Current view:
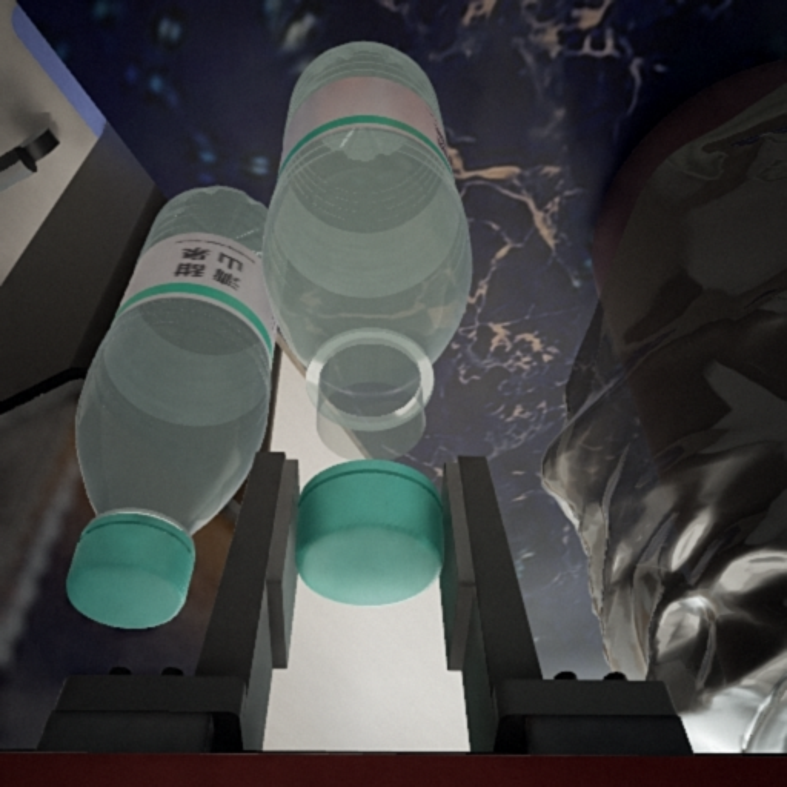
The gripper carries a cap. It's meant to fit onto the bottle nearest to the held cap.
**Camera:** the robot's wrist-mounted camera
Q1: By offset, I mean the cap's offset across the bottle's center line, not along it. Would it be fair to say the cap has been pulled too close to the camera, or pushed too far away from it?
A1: pushed

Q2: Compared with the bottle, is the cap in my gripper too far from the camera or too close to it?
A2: It's too far from the camera.

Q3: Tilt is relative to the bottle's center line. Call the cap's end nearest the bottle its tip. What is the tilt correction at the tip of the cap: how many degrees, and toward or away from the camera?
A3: 3° away from the camera
